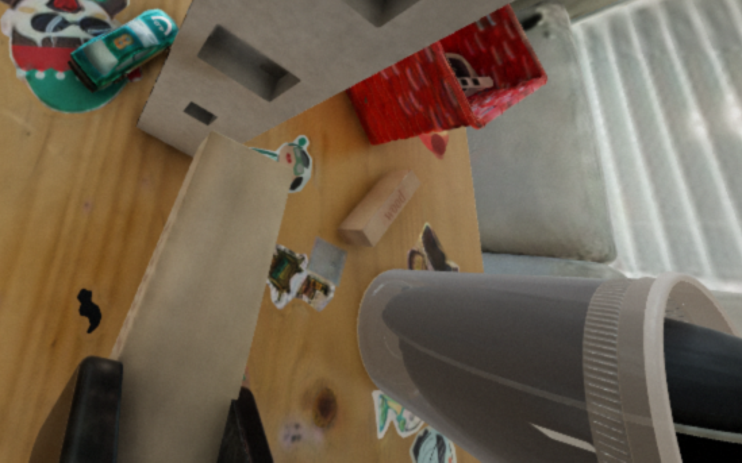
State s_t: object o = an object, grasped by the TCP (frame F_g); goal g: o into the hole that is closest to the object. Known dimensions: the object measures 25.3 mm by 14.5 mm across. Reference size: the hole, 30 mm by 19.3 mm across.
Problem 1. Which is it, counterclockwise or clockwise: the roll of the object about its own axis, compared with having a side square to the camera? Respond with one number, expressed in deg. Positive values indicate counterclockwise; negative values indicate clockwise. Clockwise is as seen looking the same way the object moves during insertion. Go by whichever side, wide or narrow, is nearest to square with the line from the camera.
-16
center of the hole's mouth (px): (246, 67)
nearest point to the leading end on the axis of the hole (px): (212, 141)
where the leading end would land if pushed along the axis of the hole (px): (274, 83)
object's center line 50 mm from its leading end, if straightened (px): (165, 352)
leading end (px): (244, 157)
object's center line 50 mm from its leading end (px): (176, 360)
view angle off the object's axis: 65 degrees

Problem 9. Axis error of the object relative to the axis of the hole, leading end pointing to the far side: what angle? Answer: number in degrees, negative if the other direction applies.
+4

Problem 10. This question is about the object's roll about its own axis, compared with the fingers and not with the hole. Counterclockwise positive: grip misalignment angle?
+11°

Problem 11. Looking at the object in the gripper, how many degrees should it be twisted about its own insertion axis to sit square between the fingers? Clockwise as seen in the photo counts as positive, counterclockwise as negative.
11°

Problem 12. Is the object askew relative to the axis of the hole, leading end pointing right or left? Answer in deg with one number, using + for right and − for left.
-3

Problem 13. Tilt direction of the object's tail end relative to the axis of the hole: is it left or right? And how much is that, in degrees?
right, 3 degrees
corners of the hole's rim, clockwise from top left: (217, 22), (301, 80), (269, 102), (196, 56)
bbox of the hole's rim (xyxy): [196, 22, 301, 102]

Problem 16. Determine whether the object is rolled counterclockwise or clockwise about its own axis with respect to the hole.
counterclockwise
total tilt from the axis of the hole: 5 degrees
